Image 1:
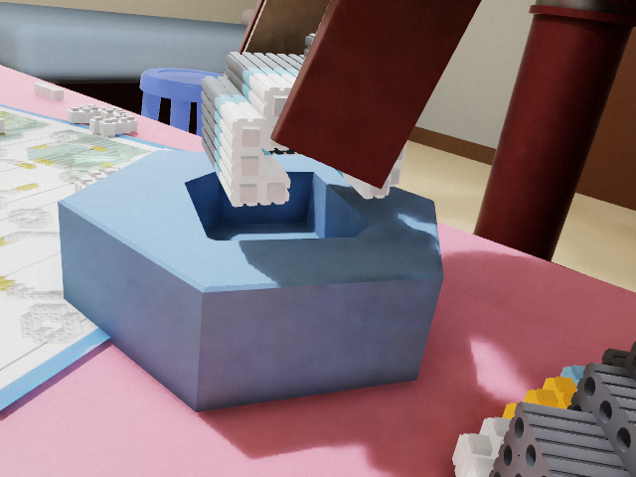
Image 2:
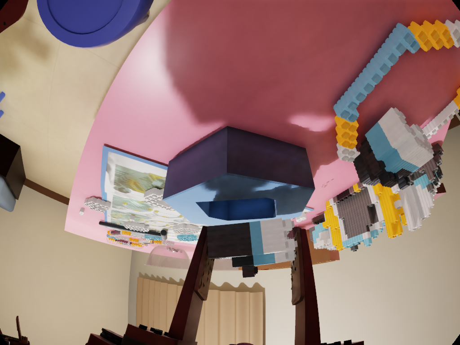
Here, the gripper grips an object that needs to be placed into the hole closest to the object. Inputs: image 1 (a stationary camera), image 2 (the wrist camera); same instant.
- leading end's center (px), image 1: (294, 163)
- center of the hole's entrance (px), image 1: (271, 199)
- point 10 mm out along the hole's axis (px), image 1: (275, 162)
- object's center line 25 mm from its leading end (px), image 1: (303, 55)
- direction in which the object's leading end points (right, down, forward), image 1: [-0.10, 0.88, 0.47]
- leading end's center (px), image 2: (252, 227)
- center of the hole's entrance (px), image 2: (240, 211)
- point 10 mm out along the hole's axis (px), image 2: (241, 226)
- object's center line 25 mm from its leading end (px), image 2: (256, 268)
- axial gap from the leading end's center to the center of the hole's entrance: 12 mm
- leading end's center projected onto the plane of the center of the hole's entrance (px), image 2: (251, 209)
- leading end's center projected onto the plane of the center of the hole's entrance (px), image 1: (288, 210)
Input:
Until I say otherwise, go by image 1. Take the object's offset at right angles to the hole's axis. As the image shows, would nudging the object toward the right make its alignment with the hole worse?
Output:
Yes
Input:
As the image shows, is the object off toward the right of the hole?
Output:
Yes
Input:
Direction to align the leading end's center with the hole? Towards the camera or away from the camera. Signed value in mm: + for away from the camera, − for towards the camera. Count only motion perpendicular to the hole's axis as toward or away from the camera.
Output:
+6
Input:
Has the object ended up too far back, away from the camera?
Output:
No
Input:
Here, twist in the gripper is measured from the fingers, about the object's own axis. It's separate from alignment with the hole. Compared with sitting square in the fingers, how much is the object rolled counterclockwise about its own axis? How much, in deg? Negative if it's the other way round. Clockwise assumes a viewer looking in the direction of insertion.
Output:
+1.4
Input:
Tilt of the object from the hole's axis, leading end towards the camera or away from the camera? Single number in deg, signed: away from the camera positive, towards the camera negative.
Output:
+4.3
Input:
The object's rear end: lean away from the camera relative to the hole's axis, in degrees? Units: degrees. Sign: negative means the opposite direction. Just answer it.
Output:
-4.3
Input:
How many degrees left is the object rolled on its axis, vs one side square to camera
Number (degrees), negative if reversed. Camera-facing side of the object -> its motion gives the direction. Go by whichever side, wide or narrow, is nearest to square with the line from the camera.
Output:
-19.6
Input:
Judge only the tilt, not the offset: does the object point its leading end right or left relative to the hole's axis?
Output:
right
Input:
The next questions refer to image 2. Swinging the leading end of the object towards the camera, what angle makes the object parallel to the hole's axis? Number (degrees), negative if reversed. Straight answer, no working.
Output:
-3.2
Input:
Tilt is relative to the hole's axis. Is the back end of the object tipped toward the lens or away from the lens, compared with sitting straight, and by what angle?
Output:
Away from the lens, 3.2°
